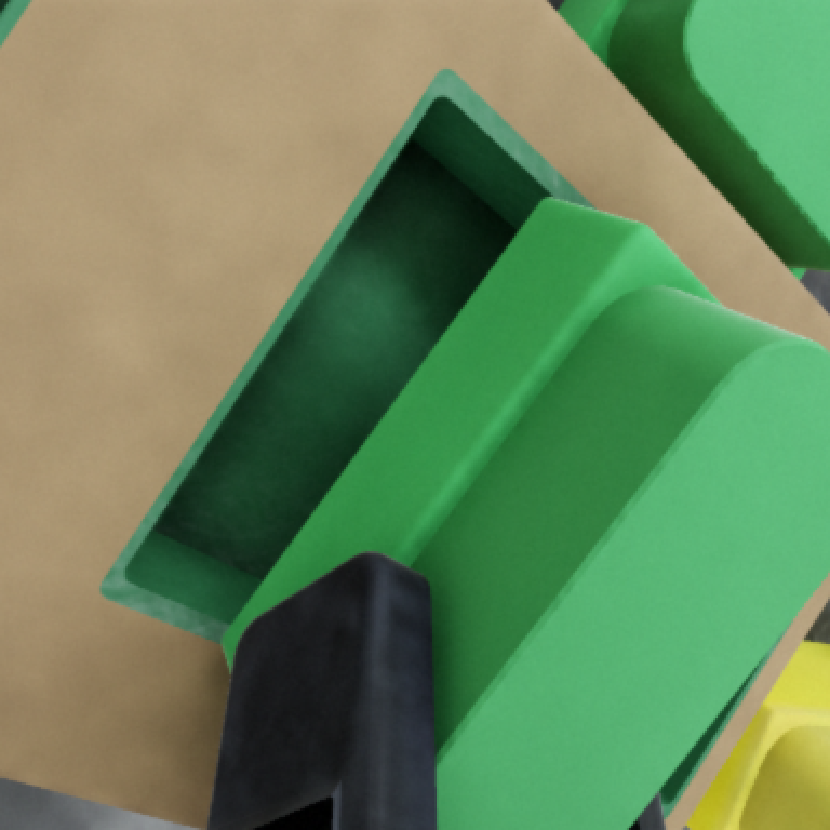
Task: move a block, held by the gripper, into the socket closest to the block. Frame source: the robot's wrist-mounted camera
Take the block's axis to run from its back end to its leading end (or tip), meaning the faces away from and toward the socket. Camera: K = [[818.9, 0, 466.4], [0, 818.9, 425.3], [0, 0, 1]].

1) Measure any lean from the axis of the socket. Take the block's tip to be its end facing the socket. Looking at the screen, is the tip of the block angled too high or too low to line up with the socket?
Too high

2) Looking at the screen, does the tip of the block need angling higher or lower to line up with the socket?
Lower

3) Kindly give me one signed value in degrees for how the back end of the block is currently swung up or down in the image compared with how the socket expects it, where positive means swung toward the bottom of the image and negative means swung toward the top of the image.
+7°

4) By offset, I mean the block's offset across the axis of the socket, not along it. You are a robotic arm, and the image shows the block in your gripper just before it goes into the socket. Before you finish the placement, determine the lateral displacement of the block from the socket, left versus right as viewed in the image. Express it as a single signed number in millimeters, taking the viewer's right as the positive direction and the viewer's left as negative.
+8.4 mm

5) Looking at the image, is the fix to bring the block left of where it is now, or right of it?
The fix is to bring it left.

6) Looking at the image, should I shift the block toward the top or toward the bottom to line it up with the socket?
Shift it toward the top of the image.

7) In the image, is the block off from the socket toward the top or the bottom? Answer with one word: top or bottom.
bottom

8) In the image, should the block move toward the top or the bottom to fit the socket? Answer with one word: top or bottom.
top
